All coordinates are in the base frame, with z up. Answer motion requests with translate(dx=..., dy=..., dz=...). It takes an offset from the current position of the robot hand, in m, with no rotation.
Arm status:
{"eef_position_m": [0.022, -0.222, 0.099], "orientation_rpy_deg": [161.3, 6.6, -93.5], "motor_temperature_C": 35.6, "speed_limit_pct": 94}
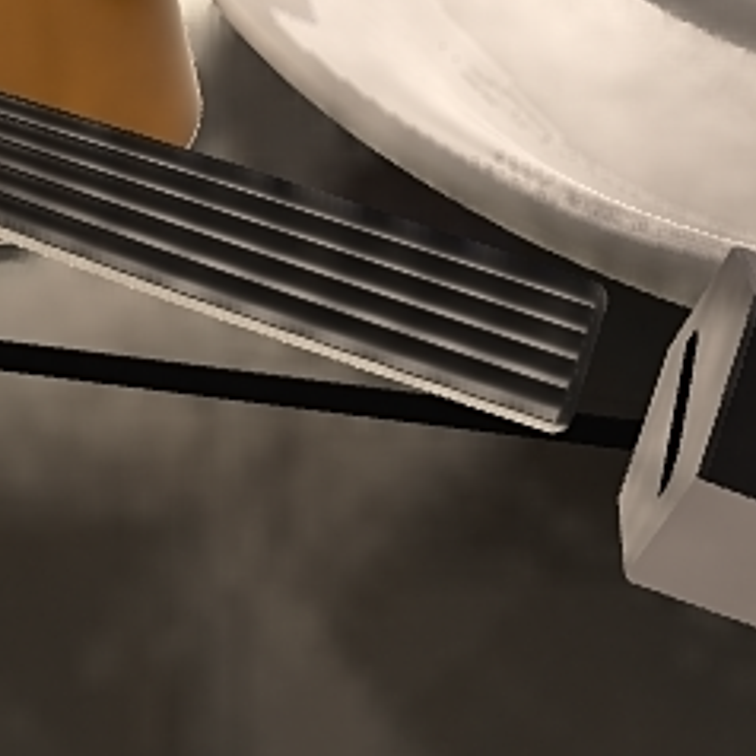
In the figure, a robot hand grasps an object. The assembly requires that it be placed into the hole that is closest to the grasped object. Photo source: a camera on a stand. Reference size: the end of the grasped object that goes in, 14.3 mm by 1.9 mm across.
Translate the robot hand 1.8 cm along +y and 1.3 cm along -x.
translate(dx=-0.013, dy=0.018, dz=0.000)
